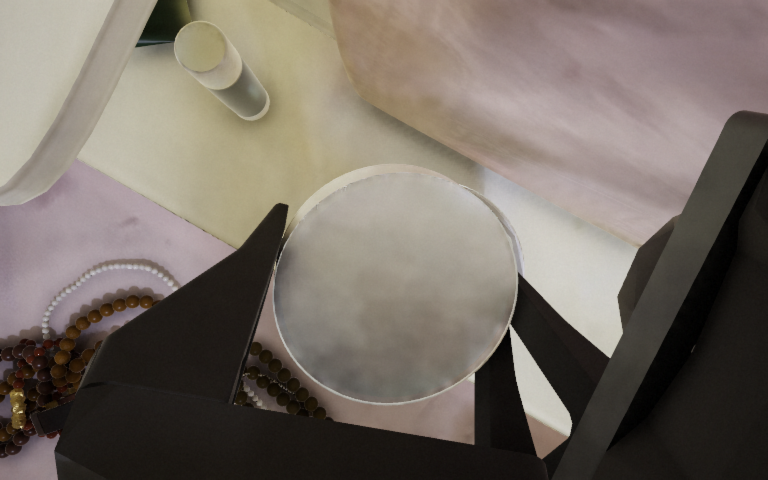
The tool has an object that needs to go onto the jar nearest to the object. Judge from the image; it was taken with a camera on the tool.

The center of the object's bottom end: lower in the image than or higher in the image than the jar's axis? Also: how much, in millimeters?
Higher, 2.6 mm

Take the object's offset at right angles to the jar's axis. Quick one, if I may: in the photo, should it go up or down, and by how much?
Down, 2.6 mm

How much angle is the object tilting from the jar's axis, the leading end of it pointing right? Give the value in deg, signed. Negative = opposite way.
-6

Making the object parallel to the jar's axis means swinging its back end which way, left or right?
Left

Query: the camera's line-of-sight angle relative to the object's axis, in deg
21°

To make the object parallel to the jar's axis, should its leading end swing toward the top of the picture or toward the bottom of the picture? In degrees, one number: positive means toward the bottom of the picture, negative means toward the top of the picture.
14

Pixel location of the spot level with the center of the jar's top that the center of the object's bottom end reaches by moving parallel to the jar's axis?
[385, 268]

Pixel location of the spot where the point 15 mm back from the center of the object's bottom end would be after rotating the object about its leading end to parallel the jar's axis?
[392, 281]

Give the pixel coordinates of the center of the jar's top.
[438, 276]

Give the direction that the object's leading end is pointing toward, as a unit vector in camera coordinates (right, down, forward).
[-0.15, -0.26, 0.95]

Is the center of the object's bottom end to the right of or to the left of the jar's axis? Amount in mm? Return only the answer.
Left, 17.0 mm

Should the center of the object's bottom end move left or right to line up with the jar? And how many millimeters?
Right, 17.0 mm

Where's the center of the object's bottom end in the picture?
[389, 275]
